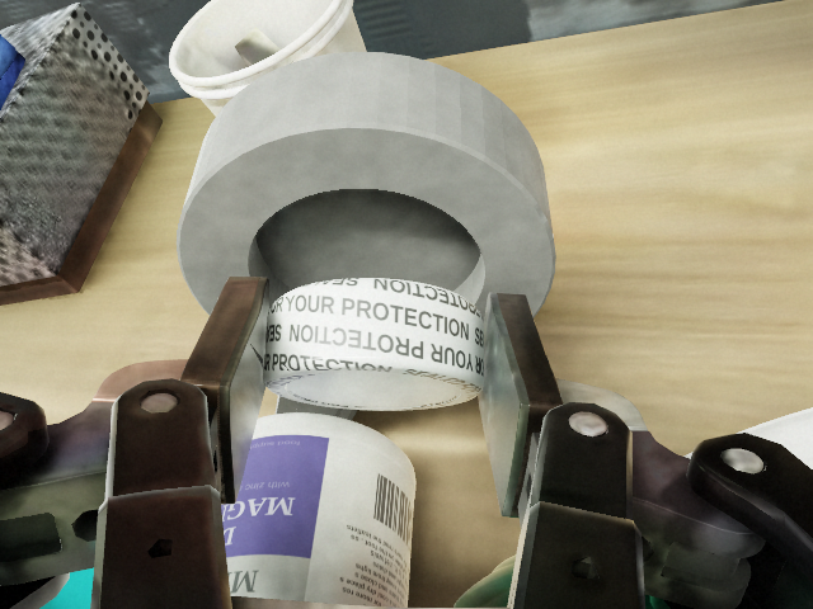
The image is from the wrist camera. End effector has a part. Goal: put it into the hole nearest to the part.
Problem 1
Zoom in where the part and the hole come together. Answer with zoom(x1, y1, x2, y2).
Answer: zoom(120, 60, 540, 480)
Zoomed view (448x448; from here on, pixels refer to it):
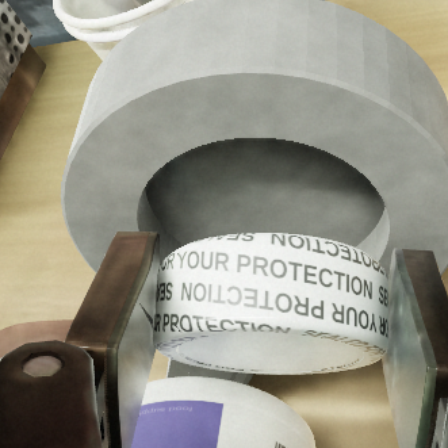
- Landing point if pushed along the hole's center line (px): (276, 230)
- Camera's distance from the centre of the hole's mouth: 14.8 cm
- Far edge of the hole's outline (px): (259, 305)
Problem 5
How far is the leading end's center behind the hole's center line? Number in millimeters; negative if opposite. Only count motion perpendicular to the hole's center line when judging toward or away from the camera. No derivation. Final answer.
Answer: -0.6
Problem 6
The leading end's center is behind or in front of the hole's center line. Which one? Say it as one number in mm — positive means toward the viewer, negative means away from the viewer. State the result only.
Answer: 0.6
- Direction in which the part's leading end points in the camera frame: [0.02, -0.95, 0.32]
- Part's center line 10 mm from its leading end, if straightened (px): (270, 315)
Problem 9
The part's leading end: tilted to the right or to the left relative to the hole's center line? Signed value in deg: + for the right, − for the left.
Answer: -1.7
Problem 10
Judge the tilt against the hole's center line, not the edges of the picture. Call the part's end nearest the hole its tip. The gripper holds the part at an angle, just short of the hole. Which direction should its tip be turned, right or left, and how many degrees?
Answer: Right, 1.7 degrees
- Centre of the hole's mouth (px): (263, 231)
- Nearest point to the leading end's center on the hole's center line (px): (260, 269)
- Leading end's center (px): (273, 268)
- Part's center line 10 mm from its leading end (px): (271, 324)
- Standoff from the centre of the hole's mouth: 8.8 mm
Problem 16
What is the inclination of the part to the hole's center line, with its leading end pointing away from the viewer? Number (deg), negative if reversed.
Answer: -21.0
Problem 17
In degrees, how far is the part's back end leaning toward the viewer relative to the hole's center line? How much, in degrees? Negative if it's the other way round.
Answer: -21.0
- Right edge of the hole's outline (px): (387, 240)
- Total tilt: 21.0 degrees
